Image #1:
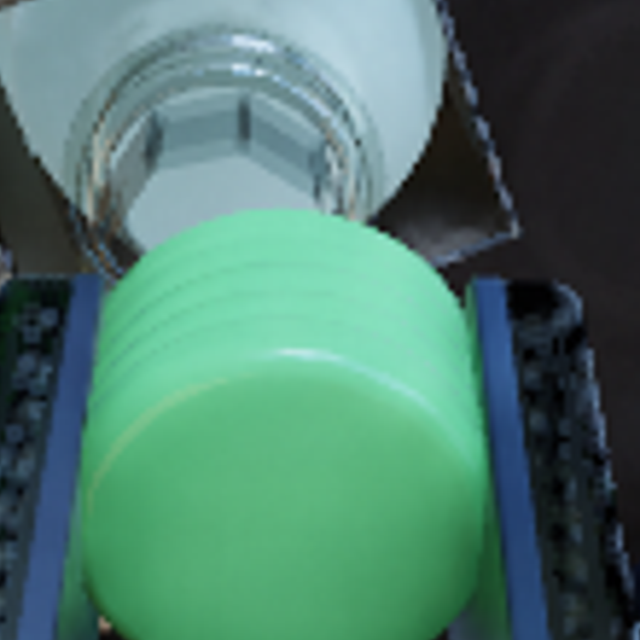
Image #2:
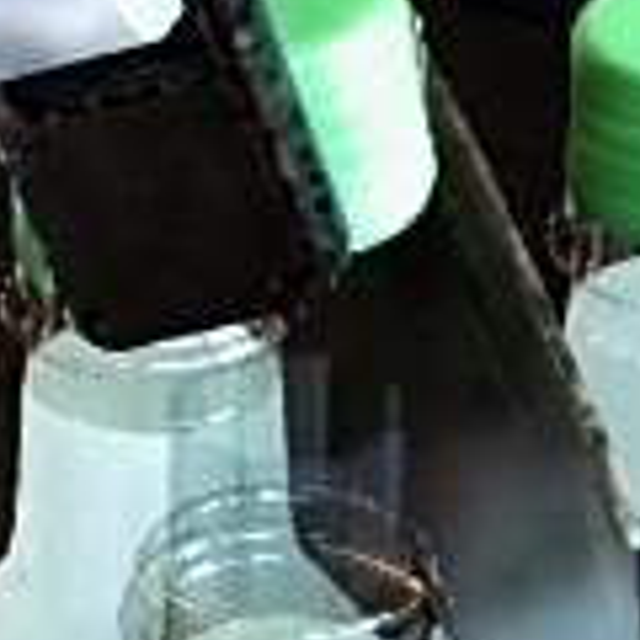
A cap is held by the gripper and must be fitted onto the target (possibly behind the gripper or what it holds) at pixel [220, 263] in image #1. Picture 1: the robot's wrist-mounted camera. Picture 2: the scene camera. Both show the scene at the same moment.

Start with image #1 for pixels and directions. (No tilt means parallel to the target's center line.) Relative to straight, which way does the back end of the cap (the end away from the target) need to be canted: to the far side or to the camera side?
Camera side
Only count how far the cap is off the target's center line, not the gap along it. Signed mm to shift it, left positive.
4 mm
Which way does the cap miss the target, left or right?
right
